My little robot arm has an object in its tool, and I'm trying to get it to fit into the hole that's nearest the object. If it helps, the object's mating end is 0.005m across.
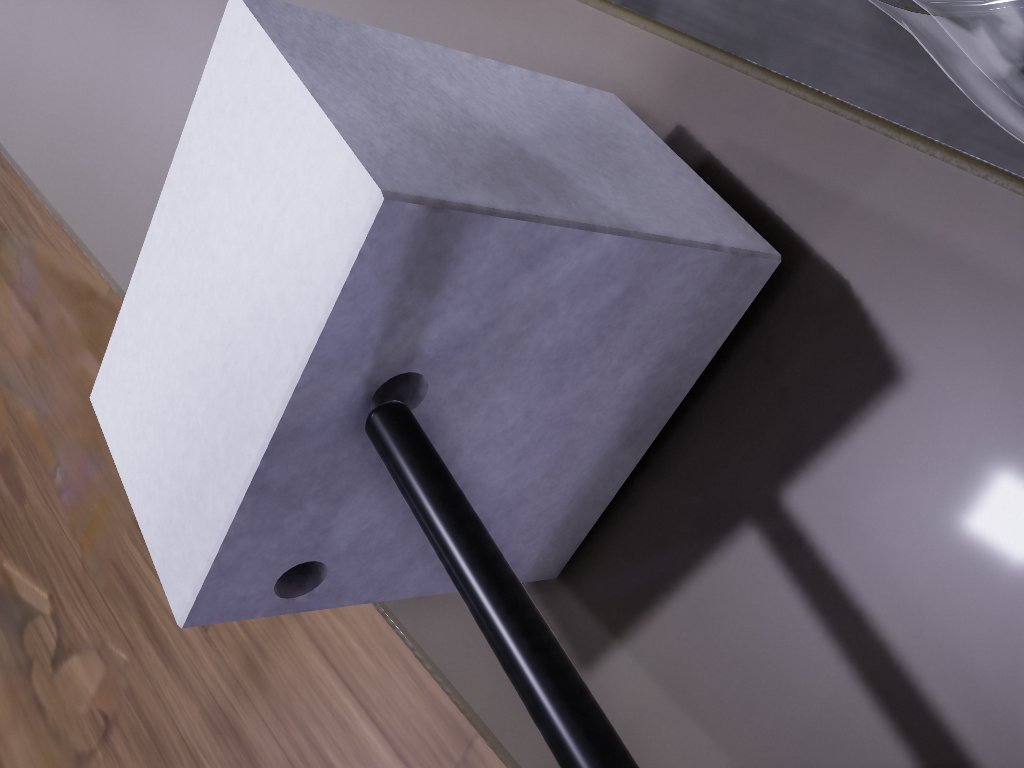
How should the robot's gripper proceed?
Tilt the object's tail end 7° to the near side, pivoting on its leading end. Shift the object 2.1 mm right and 0.7 mm to the far side. Then push it straight in.
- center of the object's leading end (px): (382, 412)
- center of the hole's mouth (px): (399, 396)
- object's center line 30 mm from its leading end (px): (553, 692)
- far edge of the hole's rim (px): (409, 412)
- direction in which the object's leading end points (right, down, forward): [-0.51, -0.72, 0.47]
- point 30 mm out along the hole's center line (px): (563, 656)
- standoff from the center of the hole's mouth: 1.2 mm
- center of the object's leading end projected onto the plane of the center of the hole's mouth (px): (377, 404)
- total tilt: 7°
